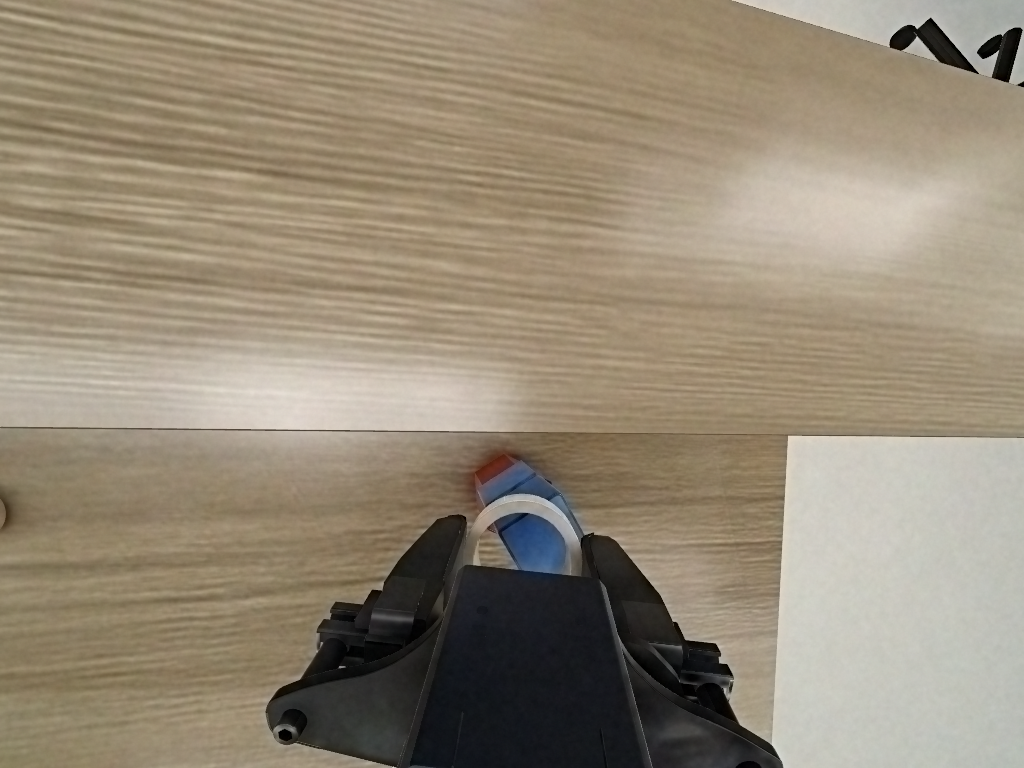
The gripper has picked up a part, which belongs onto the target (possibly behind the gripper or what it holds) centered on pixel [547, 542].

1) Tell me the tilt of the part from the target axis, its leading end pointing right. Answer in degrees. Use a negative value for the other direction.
13.9
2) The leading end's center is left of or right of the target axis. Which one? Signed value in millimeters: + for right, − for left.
-11.6
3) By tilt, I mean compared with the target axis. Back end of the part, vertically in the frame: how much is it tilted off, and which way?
7.5°, up
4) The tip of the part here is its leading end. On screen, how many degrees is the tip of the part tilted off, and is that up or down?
7.5°, down
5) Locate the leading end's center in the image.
(522, 549)
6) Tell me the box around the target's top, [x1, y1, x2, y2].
[496, 489, 595, 595]
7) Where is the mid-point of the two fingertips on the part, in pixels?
(521, 556)
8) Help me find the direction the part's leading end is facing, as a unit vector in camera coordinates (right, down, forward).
[0.03, 0.12, 0.99]
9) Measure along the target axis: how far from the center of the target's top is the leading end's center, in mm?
6.3 mm
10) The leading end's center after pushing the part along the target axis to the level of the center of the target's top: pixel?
(518, 543)
